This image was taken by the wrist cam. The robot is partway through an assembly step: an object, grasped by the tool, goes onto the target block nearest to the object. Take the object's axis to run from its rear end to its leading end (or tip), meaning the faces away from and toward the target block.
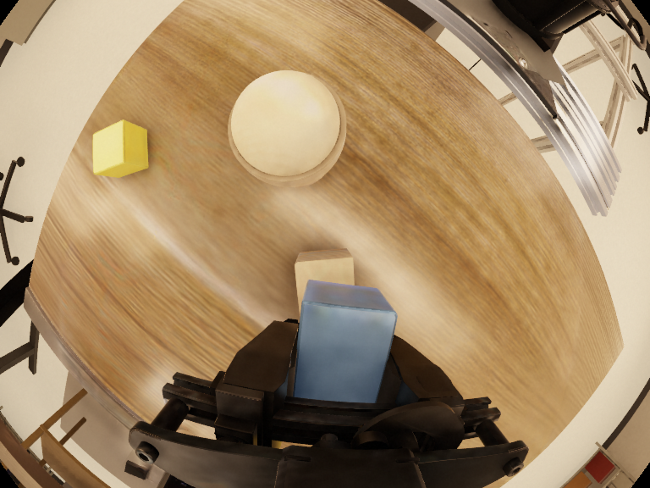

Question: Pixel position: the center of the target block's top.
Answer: (327, 316)

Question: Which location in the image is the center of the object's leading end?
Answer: (334, 349)

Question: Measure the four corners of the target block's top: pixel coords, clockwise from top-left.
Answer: (293, 261), (353, 256), (357, 362), (304, 366)

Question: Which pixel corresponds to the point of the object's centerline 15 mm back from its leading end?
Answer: (335, 366)

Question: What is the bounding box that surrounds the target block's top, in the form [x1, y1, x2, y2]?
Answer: [293, 256, 357, 366]

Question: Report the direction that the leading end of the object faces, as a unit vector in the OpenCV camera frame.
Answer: [0.00, -0.09, 1.00]

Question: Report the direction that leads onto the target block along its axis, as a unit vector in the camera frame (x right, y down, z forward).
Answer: [-0.02, -0.13, 0.99]

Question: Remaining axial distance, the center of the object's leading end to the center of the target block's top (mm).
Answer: 26.2 mm

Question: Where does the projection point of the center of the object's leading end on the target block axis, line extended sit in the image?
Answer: (329, 339)

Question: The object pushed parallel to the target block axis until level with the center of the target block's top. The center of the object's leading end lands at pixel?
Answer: (331, 324)

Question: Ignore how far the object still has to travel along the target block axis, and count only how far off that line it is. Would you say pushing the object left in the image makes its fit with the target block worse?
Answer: No

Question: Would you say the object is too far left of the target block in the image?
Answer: No

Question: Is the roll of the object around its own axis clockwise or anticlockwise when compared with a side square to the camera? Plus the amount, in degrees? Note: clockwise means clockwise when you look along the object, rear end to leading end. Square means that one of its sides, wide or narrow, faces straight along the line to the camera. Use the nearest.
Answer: 11.7° clockwise

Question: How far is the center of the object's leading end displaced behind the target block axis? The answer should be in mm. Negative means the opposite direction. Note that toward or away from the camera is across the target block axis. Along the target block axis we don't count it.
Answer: +5.2

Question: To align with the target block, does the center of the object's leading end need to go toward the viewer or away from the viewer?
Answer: Toward

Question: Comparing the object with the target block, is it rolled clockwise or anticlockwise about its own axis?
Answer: Clockwise

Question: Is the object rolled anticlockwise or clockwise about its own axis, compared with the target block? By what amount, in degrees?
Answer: 11.3° clockwise
